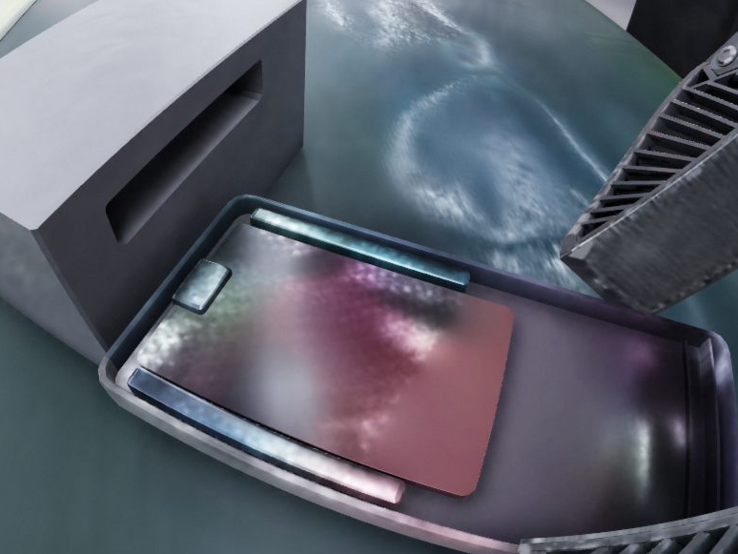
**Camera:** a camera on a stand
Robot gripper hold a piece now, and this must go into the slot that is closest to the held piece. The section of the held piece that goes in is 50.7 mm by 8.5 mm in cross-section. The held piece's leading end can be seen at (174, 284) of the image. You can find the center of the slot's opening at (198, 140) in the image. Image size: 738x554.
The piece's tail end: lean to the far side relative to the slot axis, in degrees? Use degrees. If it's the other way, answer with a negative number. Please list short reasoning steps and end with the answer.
Leading end at (174, 284)
50 mm back along its center line: (432, 382)
If it were straight, that would be at (429, 388)
The difference has a component of 1.5 px to the near side
At about 1.14 px/mm, that's 1.5 / 1.14 = 1.3 mm
Its tail end leans asin(1.3 / 50) = 1° that way, so its leading end points to the far side
Final answer: -1

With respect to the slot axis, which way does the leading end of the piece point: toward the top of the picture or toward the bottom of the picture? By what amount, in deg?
down, 2 degrees

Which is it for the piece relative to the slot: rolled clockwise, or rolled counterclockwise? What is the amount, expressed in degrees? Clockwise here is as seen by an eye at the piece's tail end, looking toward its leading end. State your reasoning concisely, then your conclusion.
Across its leading end, its midline runs from (99, 381) to (236, 206)
Matched to the slot, that would run from (101, 383) to (236, 203)
So it's rolled about 2° clockwise
Final answer: clockwise, 2 degrees
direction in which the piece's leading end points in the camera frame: [-0.91, -0.28, 0.32]
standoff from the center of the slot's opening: 6.4 mm
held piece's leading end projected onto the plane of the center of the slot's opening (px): (148, 271)
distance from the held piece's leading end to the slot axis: 27.7 mm
